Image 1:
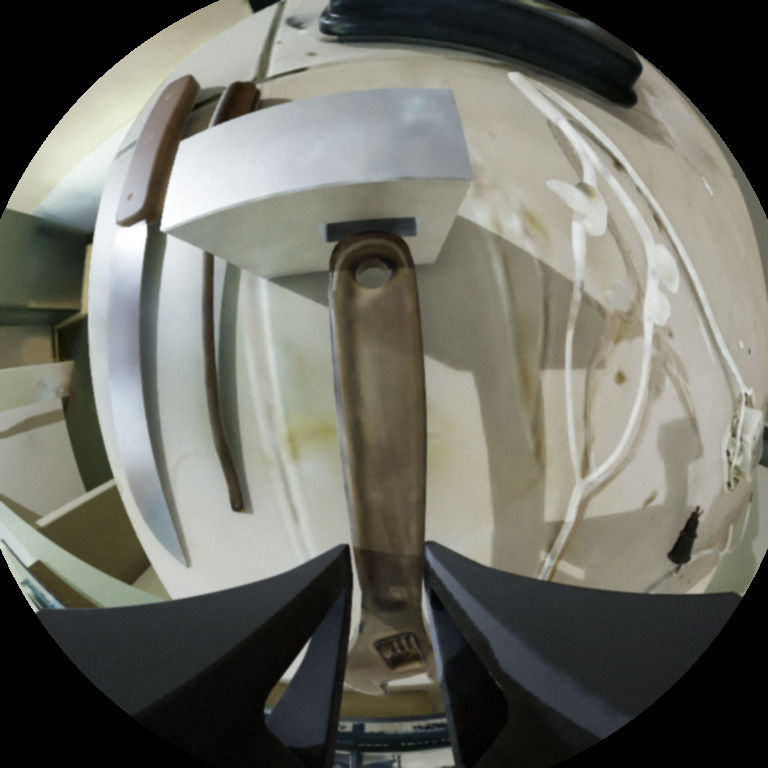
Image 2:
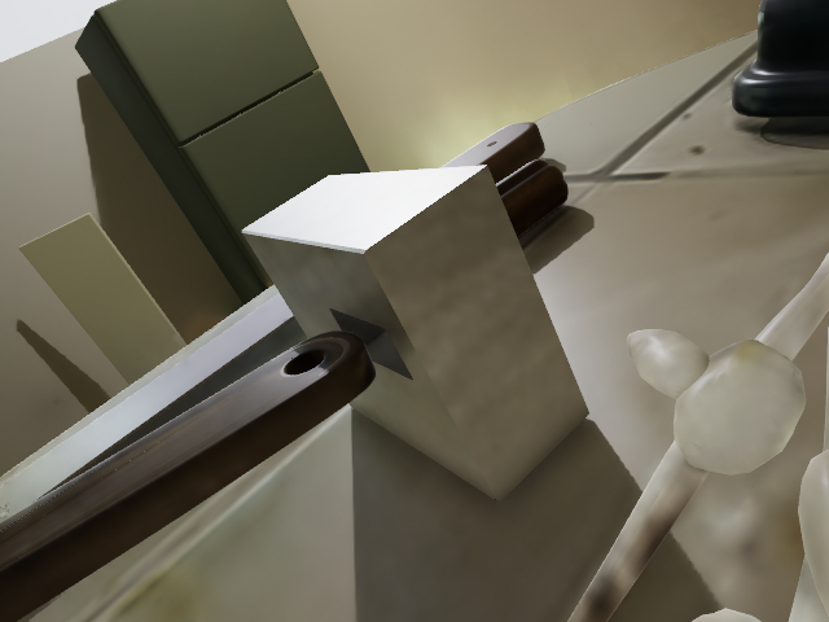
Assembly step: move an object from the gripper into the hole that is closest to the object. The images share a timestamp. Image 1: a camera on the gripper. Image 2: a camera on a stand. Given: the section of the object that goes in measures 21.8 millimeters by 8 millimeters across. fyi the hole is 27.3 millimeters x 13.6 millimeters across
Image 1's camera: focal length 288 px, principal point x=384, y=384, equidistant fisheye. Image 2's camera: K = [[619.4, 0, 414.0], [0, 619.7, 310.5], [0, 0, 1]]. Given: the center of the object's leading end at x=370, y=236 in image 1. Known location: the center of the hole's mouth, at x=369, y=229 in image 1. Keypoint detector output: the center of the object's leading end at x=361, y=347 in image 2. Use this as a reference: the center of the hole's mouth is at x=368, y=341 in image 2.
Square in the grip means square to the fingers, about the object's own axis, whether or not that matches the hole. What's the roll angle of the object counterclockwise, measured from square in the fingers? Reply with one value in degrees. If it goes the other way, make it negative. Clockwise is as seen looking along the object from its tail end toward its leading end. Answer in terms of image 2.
1

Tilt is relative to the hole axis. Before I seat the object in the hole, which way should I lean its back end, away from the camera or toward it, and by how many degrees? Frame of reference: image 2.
Away from the camera, by 3 degrees.

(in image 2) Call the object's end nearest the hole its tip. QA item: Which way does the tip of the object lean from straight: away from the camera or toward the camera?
The tip leans 3° away from the camera.
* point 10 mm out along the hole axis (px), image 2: x=332, y=369

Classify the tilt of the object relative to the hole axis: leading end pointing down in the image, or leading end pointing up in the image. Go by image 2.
down
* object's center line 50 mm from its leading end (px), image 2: x=140, y=485
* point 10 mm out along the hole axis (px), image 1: x=370, y=262

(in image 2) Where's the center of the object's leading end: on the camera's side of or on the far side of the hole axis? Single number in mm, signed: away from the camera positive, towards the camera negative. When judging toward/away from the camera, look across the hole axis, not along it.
-0.3

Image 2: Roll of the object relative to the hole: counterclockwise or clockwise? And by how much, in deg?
clockwise, 1°
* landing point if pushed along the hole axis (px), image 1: x=370, y=229
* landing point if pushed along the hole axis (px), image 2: x=368, y=341
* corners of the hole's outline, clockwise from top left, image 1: x=314, y=225, x=420, y=217, x=417, y=236, x=326, y=242
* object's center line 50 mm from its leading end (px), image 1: x=379, y=422
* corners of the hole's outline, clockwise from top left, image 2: x=328, y=307, x=385, y=328, x=414, y=381, x=355, y=352
